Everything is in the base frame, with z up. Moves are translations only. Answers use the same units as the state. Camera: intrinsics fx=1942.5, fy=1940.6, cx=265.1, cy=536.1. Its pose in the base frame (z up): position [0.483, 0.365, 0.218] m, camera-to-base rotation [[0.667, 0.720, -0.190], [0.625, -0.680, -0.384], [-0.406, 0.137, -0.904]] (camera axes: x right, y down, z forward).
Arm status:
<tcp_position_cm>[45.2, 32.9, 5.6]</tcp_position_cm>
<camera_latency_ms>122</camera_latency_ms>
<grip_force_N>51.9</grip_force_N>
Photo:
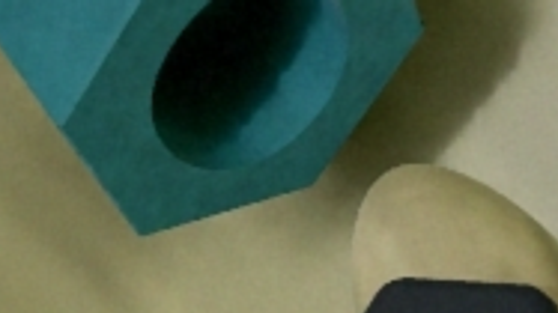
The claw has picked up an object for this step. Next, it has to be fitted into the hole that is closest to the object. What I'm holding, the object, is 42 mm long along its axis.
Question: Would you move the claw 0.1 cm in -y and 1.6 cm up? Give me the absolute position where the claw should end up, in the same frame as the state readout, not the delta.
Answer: [45.2, 32.8, 7.2]
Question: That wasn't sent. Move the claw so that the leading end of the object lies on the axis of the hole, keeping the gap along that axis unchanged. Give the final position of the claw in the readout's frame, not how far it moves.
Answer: [45.3, 32.3, 5.2]
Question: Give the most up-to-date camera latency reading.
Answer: 122 ms
